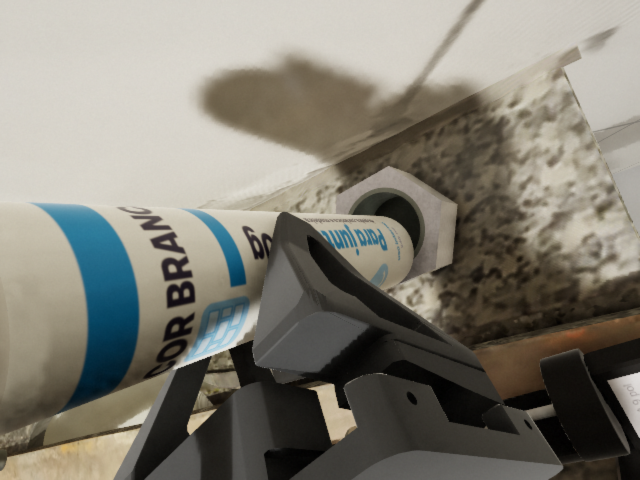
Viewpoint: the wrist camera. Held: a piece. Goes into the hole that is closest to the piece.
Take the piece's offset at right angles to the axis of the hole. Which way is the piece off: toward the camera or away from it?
Away from the camera, 3.1 mm.
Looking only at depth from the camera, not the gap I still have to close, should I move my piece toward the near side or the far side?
Toward the near side.
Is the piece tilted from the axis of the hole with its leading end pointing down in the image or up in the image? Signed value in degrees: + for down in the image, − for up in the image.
-0.6
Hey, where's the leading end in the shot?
[377, 252]
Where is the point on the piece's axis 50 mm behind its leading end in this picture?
[343, 258]
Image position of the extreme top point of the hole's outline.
[380, 192]
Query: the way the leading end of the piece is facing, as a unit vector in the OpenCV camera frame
[0.49, -0.03, 0.87]
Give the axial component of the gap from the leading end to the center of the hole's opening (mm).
4.1 mm
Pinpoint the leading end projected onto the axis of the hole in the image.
[380, 229]
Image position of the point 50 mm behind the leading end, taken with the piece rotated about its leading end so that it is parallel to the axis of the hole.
[343, 257]
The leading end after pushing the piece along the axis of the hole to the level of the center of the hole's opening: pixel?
[380, 252]
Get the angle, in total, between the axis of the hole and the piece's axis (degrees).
0.6°
